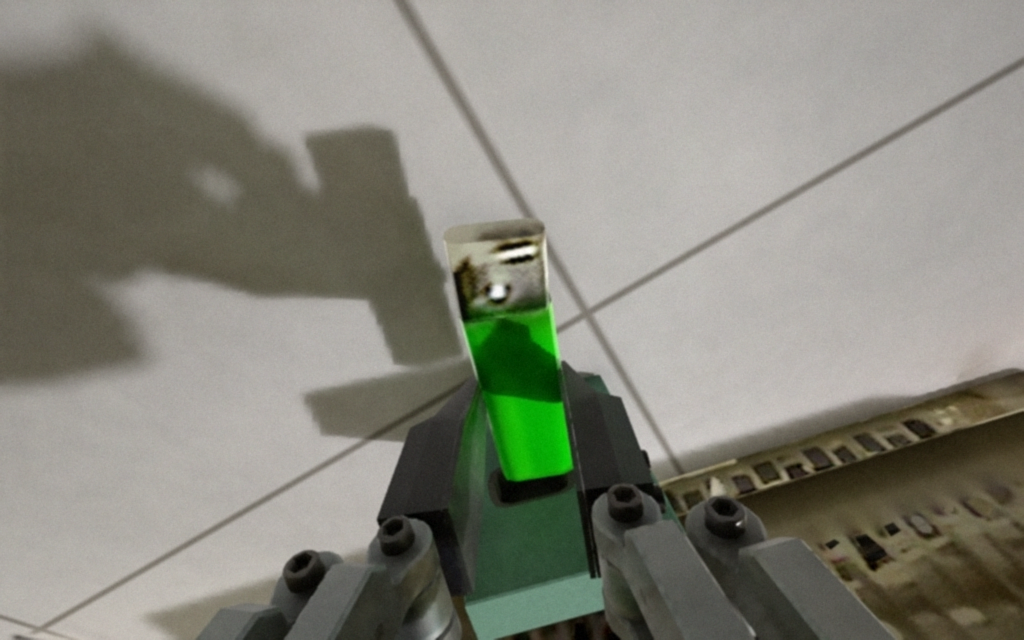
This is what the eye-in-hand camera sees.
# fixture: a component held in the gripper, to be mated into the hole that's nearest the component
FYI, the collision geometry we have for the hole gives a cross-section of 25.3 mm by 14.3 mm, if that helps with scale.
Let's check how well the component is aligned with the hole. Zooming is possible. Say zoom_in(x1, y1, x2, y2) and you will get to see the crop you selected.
zoom_in(350, 200, 760, 610)
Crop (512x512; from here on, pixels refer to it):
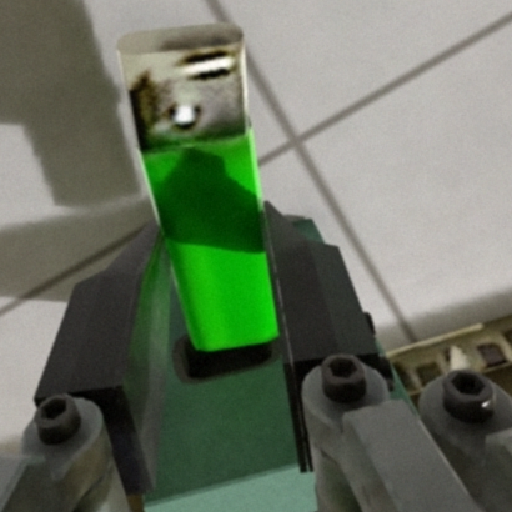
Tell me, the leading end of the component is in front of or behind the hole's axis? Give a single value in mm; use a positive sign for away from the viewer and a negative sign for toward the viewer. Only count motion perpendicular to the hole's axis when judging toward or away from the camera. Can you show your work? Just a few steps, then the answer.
Leading end at (234, 327), hole at (226, 349)
Gap along the axis ≈ 12.1 mm
Pushed straight in, it lands at (239, 357)
Its miss has a component of 10.1 px toward the viewer
Scale that way ≈ 3.11 px/mm
Offset = 10.1 / 3.11 = 3.2 mm
Final answer: -3.2
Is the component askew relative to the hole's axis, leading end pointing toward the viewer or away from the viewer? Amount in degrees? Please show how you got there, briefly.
If it were straight, the component would be seen about 40° from end-on
It's seen about 40° from end-on
Its back end leans 40 - 40 = 0°
Final answer: 0°
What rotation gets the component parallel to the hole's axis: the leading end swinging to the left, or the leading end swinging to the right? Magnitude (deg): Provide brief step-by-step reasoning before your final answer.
Leading end at (234, 327)
50 mm back along its center line: (204, 171)
If it were straight, that would be at (207, 171)
The difference has a component of 3.3 px to the left
At about 4.75 px/mm, that's 3.3 / 4.75 = 0.7 mm
Its back end leans asin(0.7 / 50) = 1° that way, so its leading end points to the right
Final answer: left, 1°
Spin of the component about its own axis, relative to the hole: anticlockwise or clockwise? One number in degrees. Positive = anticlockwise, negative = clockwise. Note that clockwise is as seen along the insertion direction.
-7
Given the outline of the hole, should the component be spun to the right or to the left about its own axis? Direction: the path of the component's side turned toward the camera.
right
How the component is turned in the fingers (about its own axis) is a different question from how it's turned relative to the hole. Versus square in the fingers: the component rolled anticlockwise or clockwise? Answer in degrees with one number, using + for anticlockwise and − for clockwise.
3
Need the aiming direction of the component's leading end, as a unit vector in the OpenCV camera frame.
[0.16, 0.82, 0.54]
